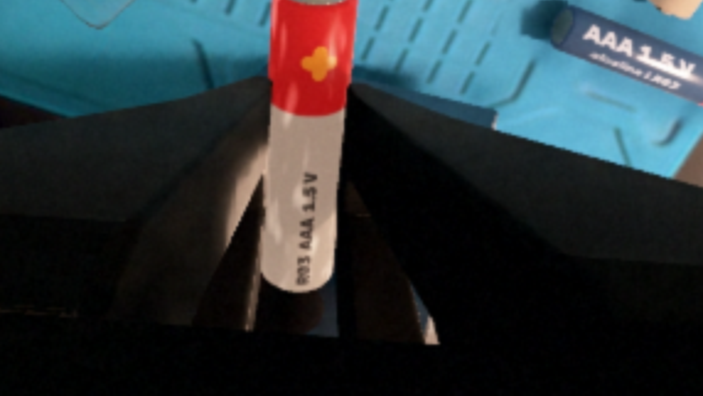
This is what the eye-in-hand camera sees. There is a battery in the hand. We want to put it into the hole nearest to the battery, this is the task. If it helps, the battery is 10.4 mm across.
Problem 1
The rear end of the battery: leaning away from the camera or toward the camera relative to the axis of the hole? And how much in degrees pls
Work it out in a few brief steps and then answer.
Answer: If it were straight, the battery would be seen about 48° from end-on
It's seen about 48° from end-on
Its rear end leans 48 - 48 = 0°
Answer: 0 deg
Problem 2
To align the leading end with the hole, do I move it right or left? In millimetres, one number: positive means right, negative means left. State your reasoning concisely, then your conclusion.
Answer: Leading end at (296, 268), hole at (281, 305)
Gap along the axis ≈ 2.6 mm
Pushed straight in, it lands at (295, 282)
Its miss has a component of 11.7 px right
Scale that way ≈ 7.06 px/mm
Offset = 11.7 / 7.06 = 1.7 mm
Answer: -1.7
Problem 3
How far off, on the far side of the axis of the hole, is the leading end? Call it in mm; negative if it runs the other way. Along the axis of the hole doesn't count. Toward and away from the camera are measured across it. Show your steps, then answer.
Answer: Leading end at (296, 268), hole at (281, 305)
Gap along the axis ≈ 2.6 mm
Pushed straight in, it lands at (295, 282)
Its miss has a component of 23.9 px away from the camera
Scale that way ≈ 5.16 px/mm
Offset = 23.9 / 5.16 = 4.6 mm
Answer: +4.6
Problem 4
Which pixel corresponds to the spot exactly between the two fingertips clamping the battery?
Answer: (305, 124)
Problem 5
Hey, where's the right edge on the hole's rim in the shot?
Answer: (323, 308)
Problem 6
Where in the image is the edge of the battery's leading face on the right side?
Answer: (332, 271)
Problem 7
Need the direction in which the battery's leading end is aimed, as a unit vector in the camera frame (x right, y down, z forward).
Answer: [-0.04, 0.91, 0.41]
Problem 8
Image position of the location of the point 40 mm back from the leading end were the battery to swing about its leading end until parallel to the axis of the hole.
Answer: (313, 13)
